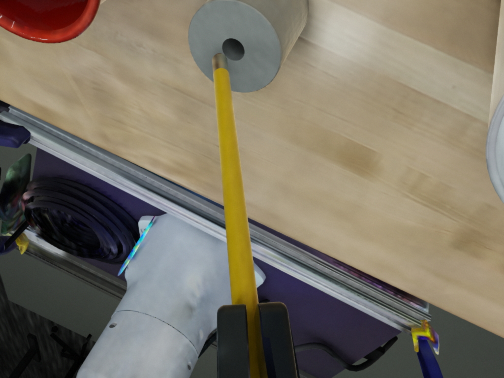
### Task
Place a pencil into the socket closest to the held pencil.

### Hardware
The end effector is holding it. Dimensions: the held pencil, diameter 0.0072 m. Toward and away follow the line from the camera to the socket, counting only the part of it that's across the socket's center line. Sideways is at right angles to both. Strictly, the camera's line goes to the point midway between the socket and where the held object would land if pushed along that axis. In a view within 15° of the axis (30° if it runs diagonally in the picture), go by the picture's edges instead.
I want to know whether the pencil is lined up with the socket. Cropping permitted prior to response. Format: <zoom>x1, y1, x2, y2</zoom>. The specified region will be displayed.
<zoom>150, 20, 260, 130</zoom>
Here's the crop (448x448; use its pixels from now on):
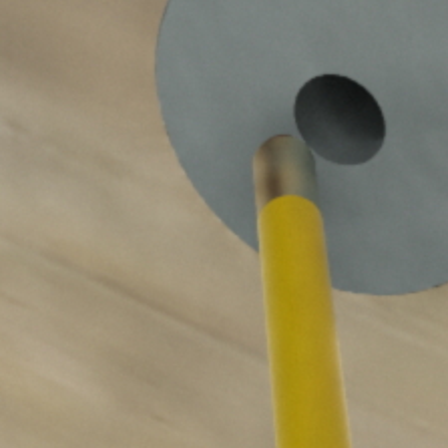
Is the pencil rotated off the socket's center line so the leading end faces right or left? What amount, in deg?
20° left
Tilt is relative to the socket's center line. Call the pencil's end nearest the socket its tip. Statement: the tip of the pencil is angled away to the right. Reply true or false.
false
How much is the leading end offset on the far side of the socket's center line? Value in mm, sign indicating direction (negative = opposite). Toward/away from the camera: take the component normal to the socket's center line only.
-0.6
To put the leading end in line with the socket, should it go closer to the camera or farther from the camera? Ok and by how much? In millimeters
0.6 mm farther
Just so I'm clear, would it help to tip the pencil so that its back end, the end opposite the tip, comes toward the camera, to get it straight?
No
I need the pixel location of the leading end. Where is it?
x=282, y=155
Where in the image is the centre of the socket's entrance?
x=339, y=120
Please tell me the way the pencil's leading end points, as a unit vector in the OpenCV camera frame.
[-0.10, -0.70, 0.70]
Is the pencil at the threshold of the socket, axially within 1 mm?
No
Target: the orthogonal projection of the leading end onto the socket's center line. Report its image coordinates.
x=298, y=174
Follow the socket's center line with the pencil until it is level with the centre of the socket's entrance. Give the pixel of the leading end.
x=324, y=102
